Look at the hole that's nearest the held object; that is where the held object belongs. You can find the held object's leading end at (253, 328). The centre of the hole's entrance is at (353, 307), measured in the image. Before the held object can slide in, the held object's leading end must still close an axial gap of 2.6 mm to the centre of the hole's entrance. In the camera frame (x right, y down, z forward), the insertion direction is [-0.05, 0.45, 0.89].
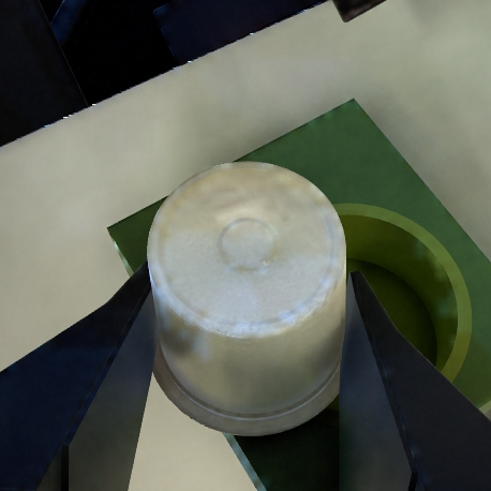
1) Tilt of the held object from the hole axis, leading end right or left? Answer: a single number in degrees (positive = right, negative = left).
-1

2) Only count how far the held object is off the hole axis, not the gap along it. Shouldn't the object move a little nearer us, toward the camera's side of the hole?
No

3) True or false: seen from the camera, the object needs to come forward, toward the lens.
False

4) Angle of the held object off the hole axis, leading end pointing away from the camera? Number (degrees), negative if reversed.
-1

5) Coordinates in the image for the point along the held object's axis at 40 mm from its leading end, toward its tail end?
(249, 254)

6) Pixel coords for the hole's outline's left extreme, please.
(248, 299)

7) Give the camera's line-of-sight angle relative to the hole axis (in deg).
22 degrees

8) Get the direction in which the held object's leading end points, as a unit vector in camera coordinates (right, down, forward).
[-0.06, 0.46, 0.88]

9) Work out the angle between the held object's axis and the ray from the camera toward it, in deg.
20 degrees

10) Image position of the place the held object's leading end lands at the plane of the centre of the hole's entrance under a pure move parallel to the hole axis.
(253, 331)
